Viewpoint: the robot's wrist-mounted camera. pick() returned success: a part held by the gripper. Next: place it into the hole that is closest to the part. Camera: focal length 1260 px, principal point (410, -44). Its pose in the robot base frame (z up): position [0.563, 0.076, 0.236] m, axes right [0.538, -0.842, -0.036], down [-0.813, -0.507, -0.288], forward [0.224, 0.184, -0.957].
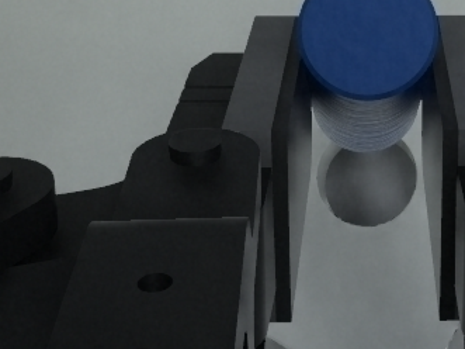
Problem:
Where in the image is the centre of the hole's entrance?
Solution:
(366, 175)
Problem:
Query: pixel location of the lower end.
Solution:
(365, 99)
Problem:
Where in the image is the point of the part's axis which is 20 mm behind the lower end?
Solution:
(366, 75)
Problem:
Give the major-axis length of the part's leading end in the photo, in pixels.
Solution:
107
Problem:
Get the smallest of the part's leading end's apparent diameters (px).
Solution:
105
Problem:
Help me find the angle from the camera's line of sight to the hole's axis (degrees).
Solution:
8.0
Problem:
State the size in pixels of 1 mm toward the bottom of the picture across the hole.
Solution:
5.9
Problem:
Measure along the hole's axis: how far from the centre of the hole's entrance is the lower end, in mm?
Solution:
Hard to tell when looking along the axis: about 21 to 44 mm. A side view would help.
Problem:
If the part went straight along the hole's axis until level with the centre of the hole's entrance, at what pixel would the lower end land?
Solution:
(377, 131)
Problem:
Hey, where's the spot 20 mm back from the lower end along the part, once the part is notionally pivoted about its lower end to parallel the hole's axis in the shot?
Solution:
(354, 72)
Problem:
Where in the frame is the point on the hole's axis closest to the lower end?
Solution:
(352, 150)
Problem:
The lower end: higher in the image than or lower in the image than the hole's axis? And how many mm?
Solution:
7.6 mm higher
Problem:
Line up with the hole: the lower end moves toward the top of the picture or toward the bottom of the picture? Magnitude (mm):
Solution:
7.6 mm down
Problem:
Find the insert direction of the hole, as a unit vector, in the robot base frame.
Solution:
[0.00, 0.00, -1.00]
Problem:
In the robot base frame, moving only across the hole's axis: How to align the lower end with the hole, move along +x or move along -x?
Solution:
-x
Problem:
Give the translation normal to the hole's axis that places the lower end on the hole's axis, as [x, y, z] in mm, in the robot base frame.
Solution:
[-7.4, -2.6, 0.0]
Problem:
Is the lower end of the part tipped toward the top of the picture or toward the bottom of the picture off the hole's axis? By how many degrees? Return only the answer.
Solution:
1.0 degrees up
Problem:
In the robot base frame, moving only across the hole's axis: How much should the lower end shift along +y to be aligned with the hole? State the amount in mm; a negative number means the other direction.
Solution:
-2.6
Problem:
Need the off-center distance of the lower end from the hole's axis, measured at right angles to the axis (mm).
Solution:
7.8
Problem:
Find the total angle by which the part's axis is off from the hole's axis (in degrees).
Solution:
4.5
